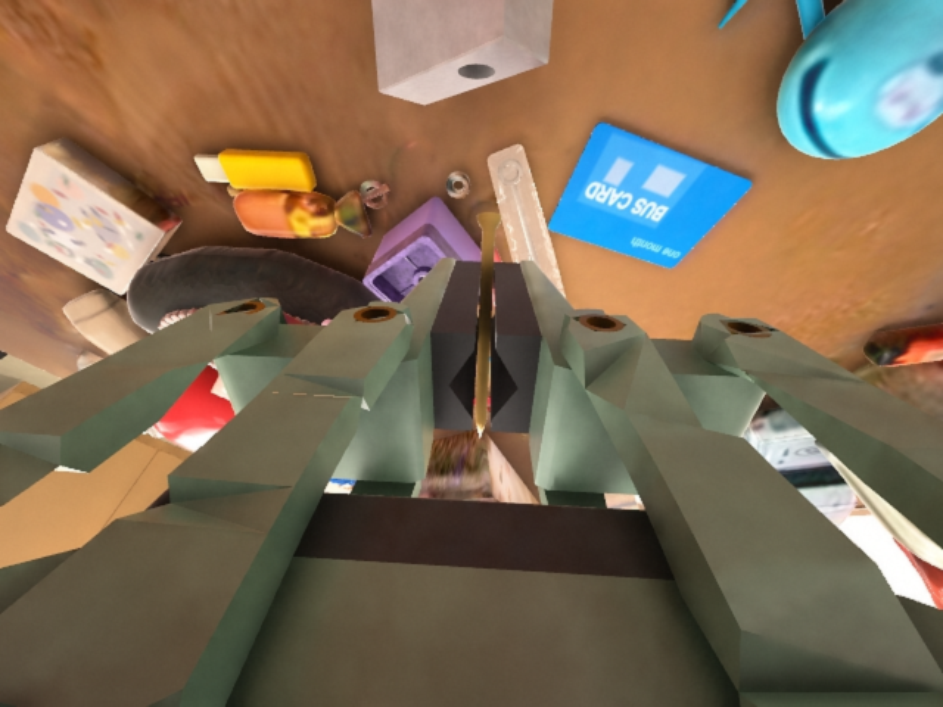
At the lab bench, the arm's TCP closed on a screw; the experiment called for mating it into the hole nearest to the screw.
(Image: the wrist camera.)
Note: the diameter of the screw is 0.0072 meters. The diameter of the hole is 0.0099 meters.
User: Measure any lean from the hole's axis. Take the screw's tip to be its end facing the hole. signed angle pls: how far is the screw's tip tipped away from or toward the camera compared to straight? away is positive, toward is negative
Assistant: +16°

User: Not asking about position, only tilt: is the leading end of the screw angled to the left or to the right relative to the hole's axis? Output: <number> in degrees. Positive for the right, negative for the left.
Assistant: 1

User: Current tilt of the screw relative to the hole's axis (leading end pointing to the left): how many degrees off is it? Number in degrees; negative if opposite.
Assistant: -1

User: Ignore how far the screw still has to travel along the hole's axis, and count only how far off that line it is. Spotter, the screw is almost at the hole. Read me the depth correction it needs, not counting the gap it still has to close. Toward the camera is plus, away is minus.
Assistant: -3.1 mm

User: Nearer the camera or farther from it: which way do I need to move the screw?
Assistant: Farther from it.

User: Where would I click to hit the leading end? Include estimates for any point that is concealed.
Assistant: [489, 215]

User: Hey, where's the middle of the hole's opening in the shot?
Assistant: [476, 71]

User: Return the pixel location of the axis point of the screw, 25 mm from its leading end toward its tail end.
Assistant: [485, 301]

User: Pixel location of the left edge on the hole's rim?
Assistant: [457, 71]

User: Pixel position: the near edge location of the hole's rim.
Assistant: [476, 64]

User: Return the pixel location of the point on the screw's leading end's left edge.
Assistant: [477, 215]

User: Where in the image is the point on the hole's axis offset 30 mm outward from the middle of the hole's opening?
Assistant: [474, 197]

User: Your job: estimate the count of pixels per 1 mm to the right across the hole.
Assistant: 3.8

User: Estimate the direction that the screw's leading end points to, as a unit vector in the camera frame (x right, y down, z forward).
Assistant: [0.04, -0.99, -0.11]

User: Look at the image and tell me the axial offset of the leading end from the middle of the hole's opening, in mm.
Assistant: 35.1

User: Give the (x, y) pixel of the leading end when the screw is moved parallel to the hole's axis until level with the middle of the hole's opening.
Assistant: [493, 67]

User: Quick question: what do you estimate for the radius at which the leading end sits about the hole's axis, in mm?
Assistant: 5.4
